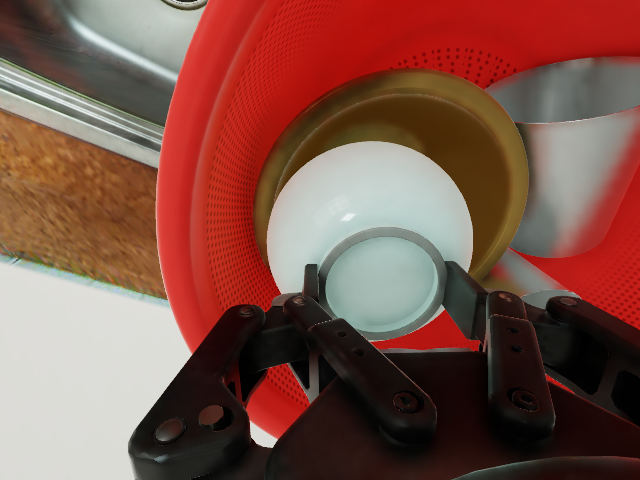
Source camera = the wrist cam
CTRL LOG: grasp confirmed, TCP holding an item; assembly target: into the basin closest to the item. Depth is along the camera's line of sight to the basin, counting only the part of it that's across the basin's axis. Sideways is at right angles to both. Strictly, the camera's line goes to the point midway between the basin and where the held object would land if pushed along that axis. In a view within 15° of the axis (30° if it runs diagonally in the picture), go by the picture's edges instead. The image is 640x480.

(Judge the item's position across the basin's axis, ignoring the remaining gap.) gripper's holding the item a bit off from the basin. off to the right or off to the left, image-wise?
to the left
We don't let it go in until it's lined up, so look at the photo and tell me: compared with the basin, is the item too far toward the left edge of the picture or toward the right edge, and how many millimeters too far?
Toward the left edge, 21.3 mm
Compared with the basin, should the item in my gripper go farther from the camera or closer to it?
It should go farther from the camera.
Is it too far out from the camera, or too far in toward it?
Too far in toward the camera, 12.0 mm.
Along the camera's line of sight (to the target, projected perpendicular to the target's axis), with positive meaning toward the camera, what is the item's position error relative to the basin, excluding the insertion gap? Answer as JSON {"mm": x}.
{"mm": 12.0}
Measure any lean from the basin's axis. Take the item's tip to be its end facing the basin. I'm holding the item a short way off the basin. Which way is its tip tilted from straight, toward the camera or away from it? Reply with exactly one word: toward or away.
away
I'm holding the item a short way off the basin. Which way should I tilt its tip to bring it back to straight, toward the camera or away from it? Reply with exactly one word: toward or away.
toward
